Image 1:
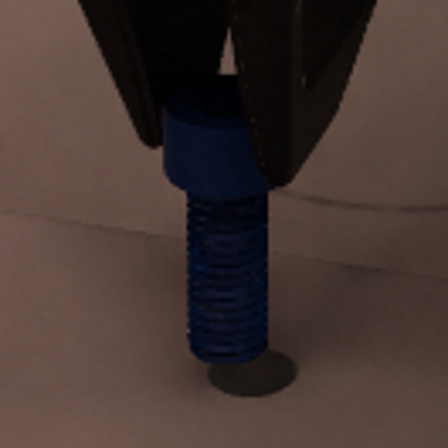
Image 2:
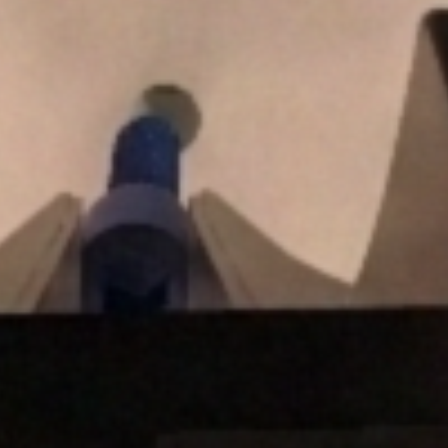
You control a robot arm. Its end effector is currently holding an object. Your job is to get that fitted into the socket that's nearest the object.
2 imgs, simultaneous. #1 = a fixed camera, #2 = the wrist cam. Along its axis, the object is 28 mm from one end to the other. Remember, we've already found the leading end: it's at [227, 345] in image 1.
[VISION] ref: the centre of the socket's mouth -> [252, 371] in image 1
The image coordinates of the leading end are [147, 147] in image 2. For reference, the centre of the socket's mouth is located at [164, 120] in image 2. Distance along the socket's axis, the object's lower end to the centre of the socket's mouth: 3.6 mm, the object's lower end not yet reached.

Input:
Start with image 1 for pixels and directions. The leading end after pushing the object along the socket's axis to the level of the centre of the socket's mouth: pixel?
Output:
[229, 374]

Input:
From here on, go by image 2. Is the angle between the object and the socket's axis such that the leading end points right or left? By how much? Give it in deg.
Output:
0 degrees

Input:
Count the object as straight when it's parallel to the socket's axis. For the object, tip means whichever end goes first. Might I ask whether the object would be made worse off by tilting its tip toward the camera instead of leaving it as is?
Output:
No

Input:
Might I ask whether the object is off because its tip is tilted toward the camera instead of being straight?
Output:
No

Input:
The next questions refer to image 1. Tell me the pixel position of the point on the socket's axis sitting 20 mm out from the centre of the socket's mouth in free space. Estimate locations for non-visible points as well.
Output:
[242, 207]

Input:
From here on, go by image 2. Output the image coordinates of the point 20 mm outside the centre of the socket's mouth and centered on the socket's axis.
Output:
[155, 221]

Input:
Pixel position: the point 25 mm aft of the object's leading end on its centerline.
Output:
[134, 267]

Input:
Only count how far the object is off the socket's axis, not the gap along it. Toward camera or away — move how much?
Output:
2 mm toward the camera.

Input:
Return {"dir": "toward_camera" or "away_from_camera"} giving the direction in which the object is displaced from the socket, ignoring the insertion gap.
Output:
{"dir": "away_from_camera"}

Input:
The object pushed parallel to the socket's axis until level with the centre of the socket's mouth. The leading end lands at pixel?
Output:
[149, 130]

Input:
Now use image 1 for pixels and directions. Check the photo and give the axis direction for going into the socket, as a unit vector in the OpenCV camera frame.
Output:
[0.06, 0.84, 0.54]
